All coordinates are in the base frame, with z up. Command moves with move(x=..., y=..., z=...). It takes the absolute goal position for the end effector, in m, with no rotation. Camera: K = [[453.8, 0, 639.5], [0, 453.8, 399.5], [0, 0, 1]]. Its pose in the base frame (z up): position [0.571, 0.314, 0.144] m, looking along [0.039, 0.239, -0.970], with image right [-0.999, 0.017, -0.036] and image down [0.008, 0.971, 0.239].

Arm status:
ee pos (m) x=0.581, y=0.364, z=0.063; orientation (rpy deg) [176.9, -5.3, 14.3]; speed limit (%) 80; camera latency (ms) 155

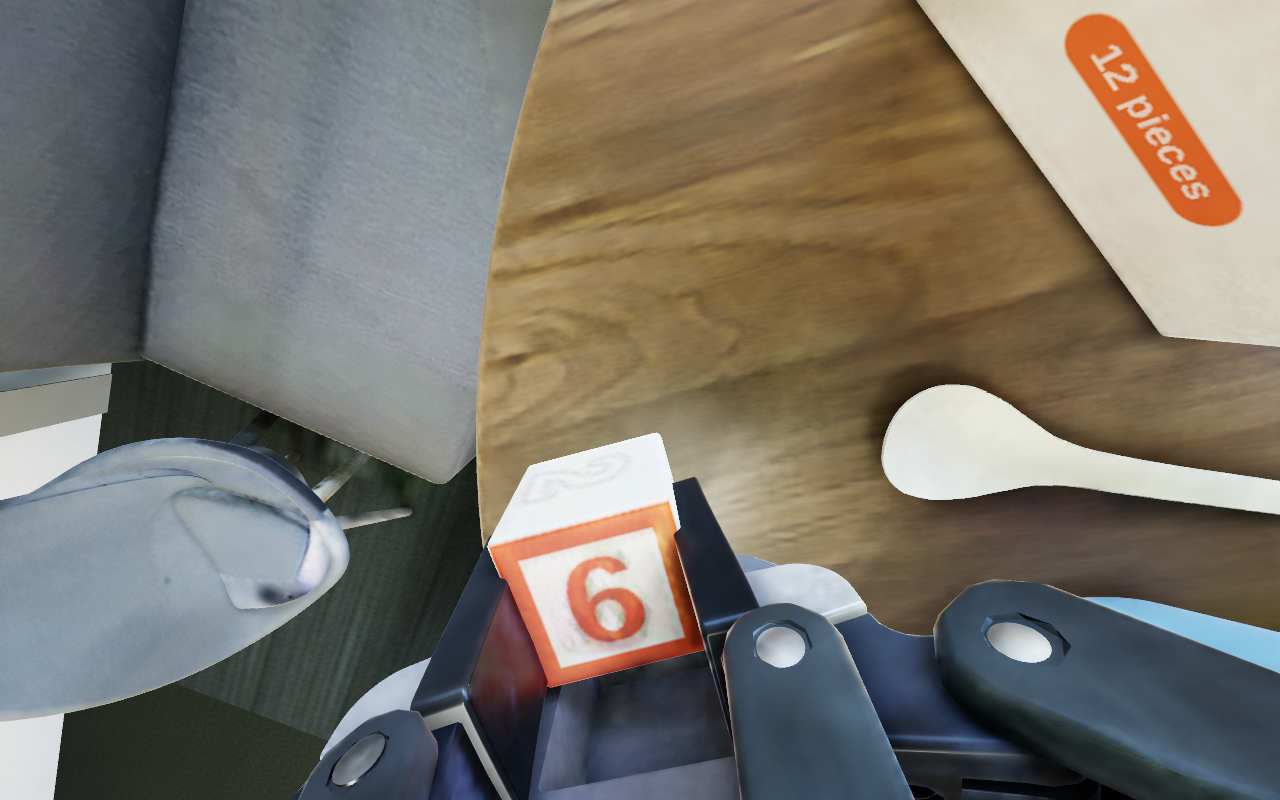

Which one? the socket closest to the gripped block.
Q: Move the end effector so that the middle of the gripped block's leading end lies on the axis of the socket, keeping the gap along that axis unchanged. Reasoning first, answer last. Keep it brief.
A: Now at x=0.581, y=0.364, z=0.063
Move by x=-0.003, y=-0.001, z=0.011
x: 0.581 - 0.003 = 0.578
y: 0.364 - 0.001 = 0.363
z: 0.063 + 0.011 = 0.074
=> move(x=0.578, y=0.363, z=0.074)

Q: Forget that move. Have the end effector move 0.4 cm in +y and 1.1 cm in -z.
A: move(x=0.581, y=0.368, z=0.052)
